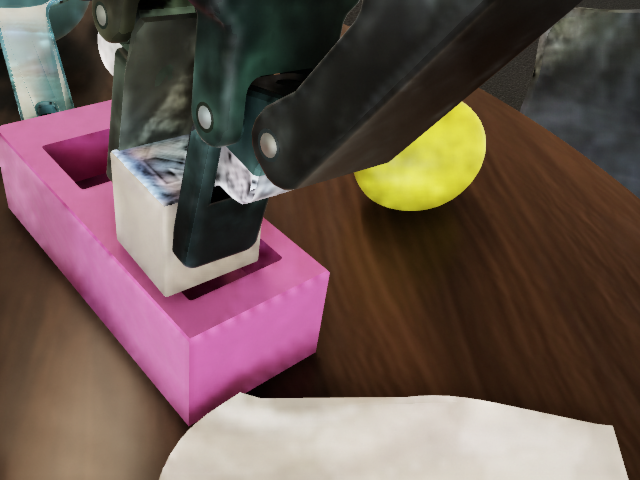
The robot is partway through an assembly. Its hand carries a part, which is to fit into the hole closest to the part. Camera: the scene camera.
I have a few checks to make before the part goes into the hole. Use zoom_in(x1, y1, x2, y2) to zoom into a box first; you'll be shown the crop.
zoom_in(50, 80, 350, 380)
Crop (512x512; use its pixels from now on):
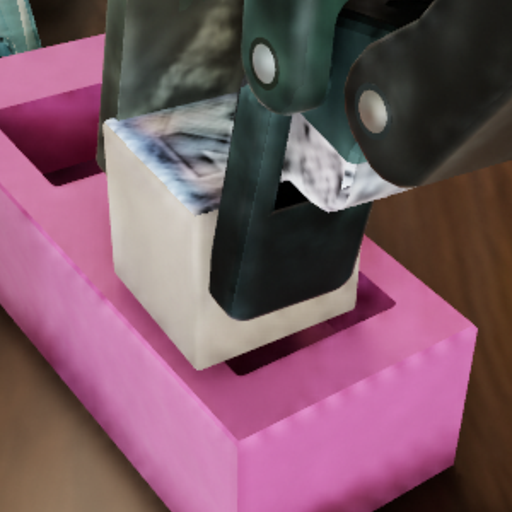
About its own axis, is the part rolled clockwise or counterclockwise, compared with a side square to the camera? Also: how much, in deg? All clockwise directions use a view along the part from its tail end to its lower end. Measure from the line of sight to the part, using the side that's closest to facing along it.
counterclockwise, 32°
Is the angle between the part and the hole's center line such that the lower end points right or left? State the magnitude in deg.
left, 1°
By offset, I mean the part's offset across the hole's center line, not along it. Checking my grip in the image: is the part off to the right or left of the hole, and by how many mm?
Left, 5.5 mm
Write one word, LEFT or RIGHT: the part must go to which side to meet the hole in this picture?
RIGHT
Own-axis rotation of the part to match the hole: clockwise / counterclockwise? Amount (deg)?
counterclockwise, 2°
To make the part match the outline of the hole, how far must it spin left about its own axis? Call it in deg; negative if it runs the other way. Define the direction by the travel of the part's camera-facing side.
-2
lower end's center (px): (235, 291)
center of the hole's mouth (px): (270, 289)
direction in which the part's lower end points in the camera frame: [-0.14, 0.78, 0.61]
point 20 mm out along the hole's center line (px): (273, 186)
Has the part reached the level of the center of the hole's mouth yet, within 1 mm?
yes
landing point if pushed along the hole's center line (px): (235, 295)
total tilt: 1°
